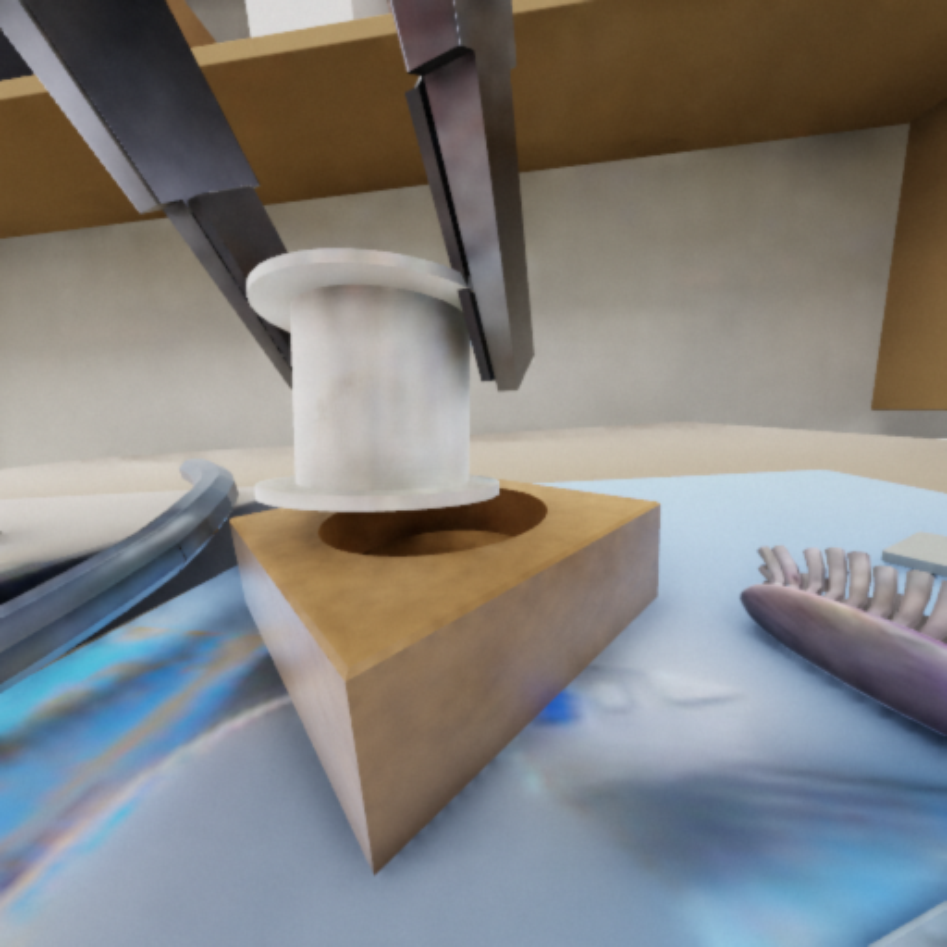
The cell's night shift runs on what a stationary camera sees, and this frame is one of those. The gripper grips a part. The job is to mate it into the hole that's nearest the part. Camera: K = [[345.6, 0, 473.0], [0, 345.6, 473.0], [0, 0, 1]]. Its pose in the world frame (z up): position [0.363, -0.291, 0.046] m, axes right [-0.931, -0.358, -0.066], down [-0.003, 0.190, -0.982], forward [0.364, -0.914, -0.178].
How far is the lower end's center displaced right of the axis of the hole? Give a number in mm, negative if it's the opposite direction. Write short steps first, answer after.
Lower end at (387, 490), hole at (436, 510)
Gap along the axis ≈ 6.2 mm
Pushed straight in, it lands at (390, 516)
Its miss has a component of 46.4 px left
Scale that way ≈ 4.44 px/mm
Offset = 46.4 / 4.44 = 10.5 mm
So: -10.5

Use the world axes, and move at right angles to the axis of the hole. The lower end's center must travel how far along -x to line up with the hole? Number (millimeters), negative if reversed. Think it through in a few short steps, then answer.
Move right ≈ 10.5 mm, along [-0.84, -0.54, 0.00]
Move farther from the camera ≈ 0.3 mm, along [0.54, -0.84, 0.00]
x: 10.5 × -0.84 + 0.3 × 0.54 = -8.7 mm
So: 8.7

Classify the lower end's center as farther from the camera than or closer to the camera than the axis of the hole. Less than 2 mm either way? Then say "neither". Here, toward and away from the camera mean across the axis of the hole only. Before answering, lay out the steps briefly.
Lower end at (387, 490), hole at (436, 510)
Gap along the axis ≈ 6.2 mm
Pushed straight in, it lands at (390, 516)
Its miss has a component of 0.3 px closer to the camera
Scale that way ≈ 1.21 px/mm
Offset = 0.3 / 1.21 = 0.2 mm
So: neither

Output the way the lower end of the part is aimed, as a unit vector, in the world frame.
[0.04, 0.12, -0.99]

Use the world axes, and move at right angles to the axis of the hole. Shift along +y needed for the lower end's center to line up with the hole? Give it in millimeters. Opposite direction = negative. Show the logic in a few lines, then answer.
Move right ≈ 10.5 mm, along [-0.84, -0.54, 0.00]
Move farther from the camera ≈ 0.3 mm, along [0.54, -0.84, 0.00]
y: 10.5 × -0.54 + 0.3 × -0.84 = -5.9 mm
So: -5.9

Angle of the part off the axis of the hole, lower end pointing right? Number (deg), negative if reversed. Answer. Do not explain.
-5

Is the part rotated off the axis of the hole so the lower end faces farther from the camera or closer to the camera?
closer

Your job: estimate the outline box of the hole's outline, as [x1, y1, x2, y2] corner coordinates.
[317, 486, 547, 556]

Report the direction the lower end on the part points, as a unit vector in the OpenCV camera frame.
[-0.01, 1.00, 0.08]

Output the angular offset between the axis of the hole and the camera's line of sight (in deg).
74
